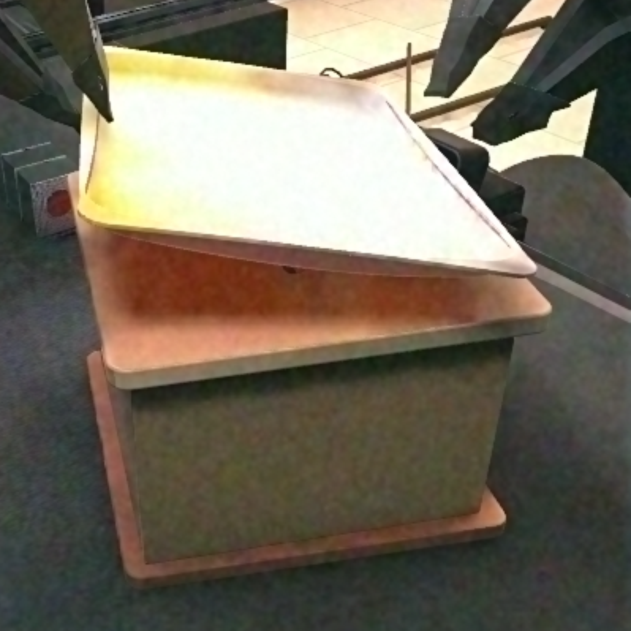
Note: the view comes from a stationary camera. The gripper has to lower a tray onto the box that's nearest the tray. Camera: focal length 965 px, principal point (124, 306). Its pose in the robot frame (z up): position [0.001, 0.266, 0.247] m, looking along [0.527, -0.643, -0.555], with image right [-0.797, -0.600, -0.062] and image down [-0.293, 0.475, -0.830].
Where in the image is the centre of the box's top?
(275, 230)
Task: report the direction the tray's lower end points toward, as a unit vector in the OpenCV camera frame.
[-0.14, 0.87, 0.48]
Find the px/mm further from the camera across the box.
1.3
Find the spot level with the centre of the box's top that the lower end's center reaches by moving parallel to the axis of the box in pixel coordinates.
(258, 207)
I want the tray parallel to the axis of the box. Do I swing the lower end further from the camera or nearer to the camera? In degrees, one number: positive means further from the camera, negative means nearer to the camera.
7
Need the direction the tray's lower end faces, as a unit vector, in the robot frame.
[0.11, 0.19, -0.98]
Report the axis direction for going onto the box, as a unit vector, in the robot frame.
[0.00, 0.00, -1.00]
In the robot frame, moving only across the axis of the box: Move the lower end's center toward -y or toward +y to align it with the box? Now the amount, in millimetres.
+y, 13.3 mm
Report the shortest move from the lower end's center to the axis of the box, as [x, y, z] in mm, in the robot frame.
[-15.7, 13.3, 0.0]
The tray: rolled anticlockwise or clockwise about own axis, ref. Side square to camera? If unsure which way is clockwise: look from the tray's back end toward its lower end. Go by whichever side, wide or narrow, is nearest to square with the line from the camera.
anticlockwise
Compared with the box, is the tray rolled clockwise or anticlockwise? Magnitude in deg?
clockwise, 7°
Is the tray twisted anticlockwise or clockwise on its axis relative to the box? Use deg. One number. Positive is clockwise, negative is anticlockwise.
7
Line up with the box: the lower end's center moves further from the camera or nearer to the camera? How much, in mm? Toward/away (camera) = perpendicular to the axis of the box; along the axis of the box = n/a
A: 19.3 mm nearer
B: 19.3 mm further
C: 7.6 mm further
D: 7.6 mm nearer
A
